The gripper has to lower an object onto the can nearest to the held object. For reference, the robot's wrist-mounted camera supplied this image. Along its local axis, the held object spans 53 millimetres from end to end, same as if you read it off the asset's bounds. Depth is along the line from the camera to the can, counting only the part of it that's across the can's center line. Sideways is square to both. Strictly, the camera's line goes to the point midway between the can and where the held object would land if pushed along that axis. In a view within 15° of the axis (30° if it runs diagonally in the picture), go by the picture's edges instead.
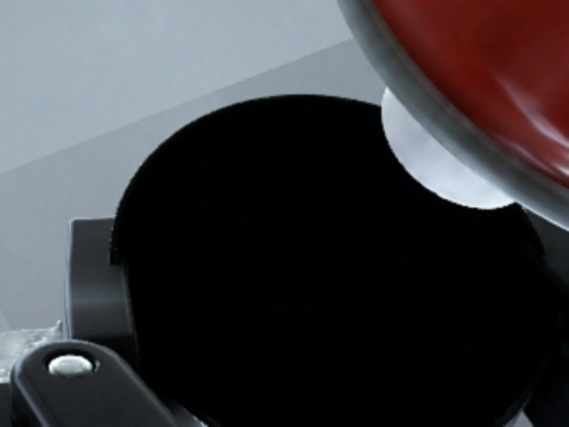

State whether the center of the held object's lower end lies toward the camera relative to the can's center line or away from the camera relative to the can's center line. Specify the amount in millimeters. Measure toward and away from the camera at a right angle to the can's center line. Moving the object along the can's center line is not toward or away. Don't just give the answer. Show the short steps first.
Leading end at [327, 260], can at [455, 137]
Gap along the axis ≈ 31.4 mm
Pushed straight on, it lands at [457, 125]
Its miss has a component of 10.3 px away from the camera
Scale that way ≈ 7.13 px/mm
Offset = 10.3 / 7.13 = 1.4 mm
Answer: 1.4 mm away
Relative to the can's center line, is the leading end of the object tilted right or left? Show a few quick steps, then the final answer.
Leading end at [327, 260]
30 mm back along its center line: [298, 377]
If it were straight, that would be at [237, 352]
The difference has a component of 61.6 px right
At about 7.57 px/mm, that's 61.6 / 7.57 = 8.1 mm
Its rear end leans asin(8.1 / 30) = 16° that way, so its leading end points left
Answer: Left
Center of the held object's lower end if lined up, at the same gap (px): [324, 270]
